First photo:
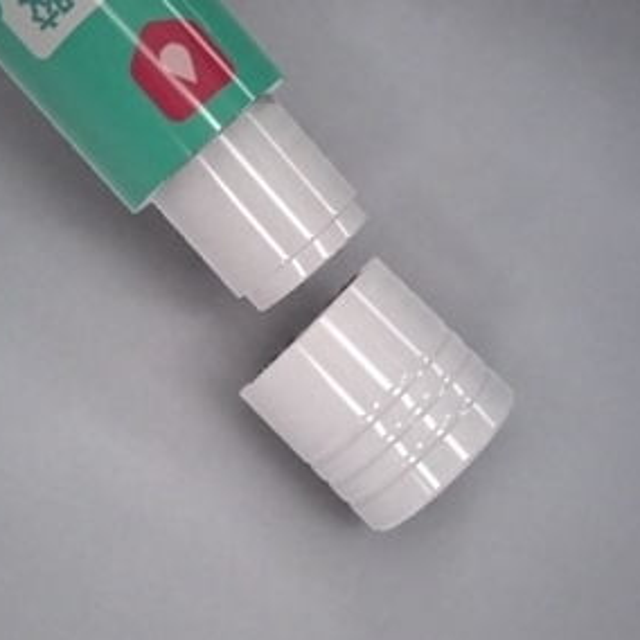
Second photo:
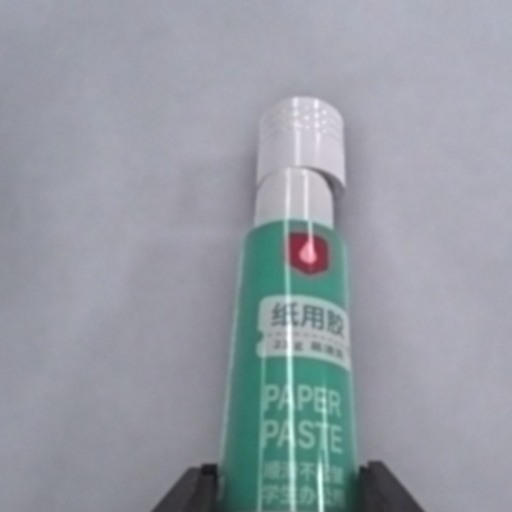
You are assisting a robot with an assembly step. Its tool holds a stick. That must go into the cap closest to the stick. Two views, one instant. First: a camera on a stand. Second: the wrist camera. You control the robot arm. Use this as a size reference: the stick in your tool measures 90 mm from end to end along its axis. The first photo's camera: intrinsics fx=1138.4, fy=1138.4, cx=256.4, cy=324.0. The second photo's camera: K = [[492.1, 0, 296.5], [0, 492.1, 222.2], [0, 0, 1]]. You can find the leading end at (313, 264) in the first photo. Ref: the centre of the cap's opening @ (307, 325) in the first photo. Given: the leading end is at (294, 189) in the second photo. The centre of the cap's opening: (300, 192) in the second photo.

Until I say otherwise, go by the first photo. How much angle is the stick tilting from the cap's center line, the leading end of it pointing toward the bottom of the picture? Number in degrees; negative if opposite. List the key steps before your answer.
Leading end at (313, 264)
30 mm back along its center line: (150, 78)
If it were straight, that would be at (141, 93)
The difference has a component of 15.4 px toward the top of the picture
At about 8.19 px/mm, that's 15.4 / 8.19 = 1.9 mm
Its tail end leans asin(1.9 / 30) = 4° that way, so its leading end points toward the bottom of the picture
Answer: 4

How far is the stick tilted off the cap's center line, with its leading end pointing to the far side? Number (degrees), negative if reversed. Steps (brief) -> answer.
If it were straight, the stick would be seen about 91° from end-on
It's seen about 85° from end-on
Its tail end leans 91 - 85 = 6° to the near side, so its leading end points to the far side
Answer: 6

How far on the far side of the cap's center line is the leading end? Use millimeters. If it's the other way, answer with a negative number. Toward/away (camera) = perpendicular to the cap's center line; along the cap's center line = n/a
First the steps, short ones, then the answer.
The first photo: leading end at (313, 264), cap at (307, 325)
The second photo: leading end at (294, 189), cap at (300, 192)
Let g be the gap along the axis, d the offset away from the first photo's camera, and s the offset downward in the first photo
s ≈ -6.1 mm
In the first photo it looks 4.8 mm out along the axis: 1.0 g + 0.02 d = 4.8
In the second photo it looks -1.6 mm across the axis (right is positive): -0.52 d + 0.86 s = -1.6
Solving: g = 4.9 mm, d = -7.0 mm
Answer: -7.0
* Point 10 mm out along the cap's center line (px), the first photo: (252, 270)
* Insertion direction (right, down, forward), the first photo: [0.71, 0.71, -0.01]
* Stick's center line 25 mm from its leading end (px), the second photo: (292, 271)
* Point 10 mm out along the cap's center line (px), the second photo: (300, 223)
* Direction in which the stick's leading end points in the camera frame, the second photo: [0.02, -0.80, 0.60]
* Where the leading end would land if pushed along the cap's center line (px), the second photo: (294, 174)
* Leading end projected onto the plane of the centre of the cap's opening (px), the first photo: (341, 292)

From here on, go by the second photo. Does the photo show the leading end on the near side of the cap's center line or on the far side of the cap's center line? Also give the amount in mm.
9.0 mm to the near side

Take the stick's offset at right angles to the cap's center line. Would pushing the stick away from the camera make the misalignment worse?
No
